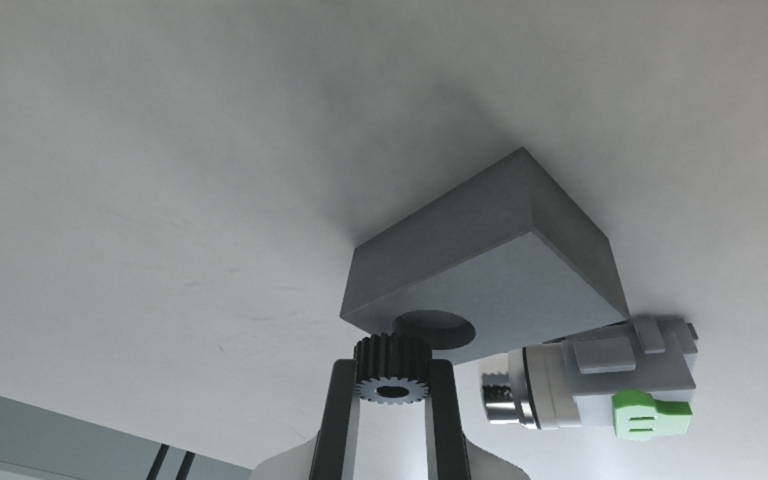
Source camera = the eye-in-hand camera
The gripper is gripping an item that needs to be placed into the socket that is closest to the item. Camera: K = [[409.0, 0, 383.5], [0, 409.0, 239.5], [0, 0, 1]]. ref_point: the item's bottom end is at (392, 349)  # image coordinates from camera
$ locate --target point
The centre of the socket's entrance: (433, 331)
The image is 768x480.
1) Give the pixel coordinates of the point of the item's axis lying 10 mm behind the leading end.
(392, 385)
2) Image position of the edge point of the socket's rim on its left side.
(391, 326)
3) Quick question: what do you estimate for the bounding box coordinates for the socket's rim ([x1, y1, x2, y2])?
[391, 309, 475, 350]
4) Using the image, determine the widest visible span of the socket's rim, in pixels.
85 px
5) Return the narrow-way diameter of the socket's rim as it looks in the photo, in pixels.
40 px
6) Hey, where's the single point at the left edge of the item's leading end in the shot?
(354, 348)
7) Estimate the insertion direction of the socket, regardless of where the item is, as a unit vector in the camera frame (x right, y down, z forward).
[0.13, -0.76, 0.63]
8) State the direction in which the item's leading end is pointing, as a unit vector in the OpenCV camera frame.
[0.03, -0.77, 0.64]
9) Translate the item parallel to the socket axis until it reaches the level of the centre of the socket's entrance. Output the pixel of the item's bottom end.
(394, 333)
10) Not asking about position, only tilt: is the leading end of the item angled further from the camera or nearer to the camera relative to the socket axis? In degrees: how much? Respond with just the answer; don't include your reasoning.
Further, 0.1°
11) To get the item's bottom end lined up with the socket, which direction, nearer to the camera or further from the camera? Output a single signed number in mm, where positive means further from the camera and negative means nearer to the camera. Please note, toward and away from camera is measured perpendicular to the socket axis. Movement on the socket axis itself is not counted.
-3.9
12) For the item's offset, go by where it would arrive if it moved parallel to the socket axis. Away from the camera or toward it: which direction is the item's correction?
Toward the camera.
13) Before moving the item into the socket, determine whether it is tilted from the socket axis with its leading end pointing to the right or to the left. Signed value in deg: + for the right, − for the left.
-5.7
